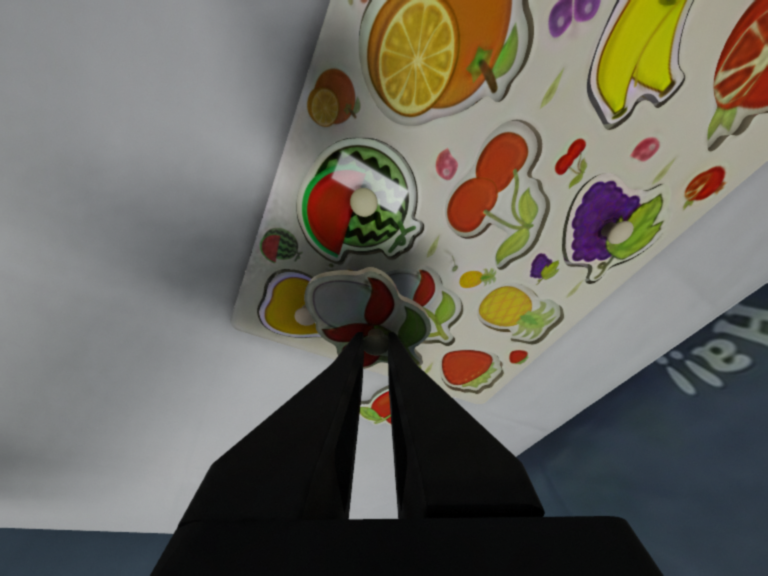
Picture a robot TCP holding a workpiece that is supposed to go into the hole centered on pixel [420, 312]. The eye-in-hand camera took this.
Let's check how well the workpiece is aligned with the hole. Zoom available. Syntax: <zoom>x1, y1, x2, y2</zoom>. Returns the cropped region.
<zoom>200, 140, 570, 510</zoom>
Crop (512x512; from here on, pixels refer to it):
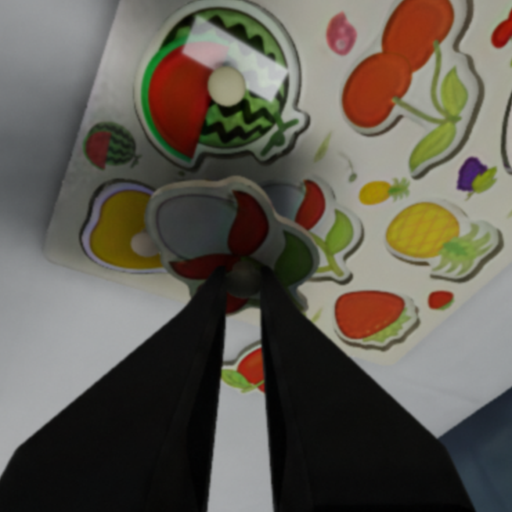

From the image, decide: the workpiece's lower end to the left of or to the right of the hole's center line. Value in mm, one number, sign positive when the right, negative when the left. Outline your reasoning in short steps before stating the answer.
Leading end at (240, 254), hole at (304, 239)
Gap along the axis ≈ 30.0 mm
Pushed straight in, it lands at (236, 213)
Its miss has a component of 59.0 px to the left
Scale that way ≈ 2.12 px/mm
Offset = 59.0 / 2.12 = 27.8 mm
=> -27.8

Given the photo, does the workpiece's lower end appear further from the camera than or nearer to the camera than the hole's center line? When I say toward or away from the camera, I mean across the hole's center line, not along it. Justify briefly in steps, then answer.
Leading end at (240, 254), hole at (304, 239)
Gap along the axis ≈ 30.0 mm
Pushed straight in, it lands at (236, 213)
Its miss has a component of 41.9 px nearer to the camera
Scale that way ≈ 1.74 px/mm
Offset = 41.9 / 1.74 = 24.1 mm
=> nearer

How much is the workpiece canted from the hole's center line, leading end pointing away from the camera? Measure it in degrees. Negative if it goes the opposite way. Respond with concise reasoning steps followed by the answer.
If it were straight, the workpiece would be seen about 39° from end-on
It's seen about 44° from end-on
Its back end leans 44 - 39 = 5° further from the camera, so its leading end points nearer to the camera
=> -5

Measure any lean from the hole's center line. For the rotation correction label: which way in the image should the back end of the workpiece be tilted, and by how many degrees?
Right, 6°
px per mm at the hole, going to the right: 2.0
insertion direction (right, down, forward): [-0.10, -0.50, 0.86]
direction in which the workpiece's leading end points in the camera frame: [-0.01, -0.57, 0.82]
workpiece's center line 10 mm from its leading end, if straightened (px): (242, 273)
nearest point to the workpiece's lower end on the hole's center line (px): (321, 282)
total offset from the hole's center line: 36.8 mm
